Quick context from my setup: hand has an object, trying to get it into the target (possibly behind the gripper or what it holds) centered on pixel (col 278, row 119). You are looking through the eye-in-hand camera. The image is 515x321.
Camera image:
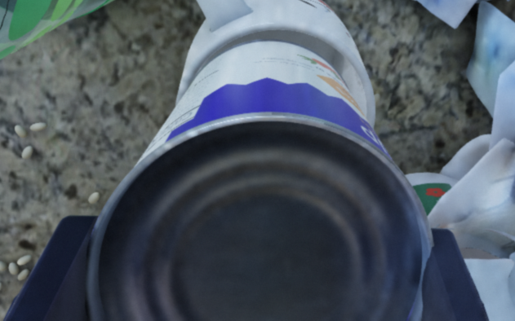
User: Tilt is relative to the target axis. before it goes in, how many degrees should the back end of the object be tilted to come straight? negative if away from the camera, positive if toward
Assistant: -6°
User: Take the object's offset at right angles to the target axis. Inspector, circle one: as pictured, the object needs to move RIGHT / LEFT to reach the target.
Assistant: Right
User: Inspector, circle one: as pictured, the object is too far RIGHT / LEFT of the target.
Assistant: Left
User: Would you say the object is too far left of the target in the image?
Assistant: Yes
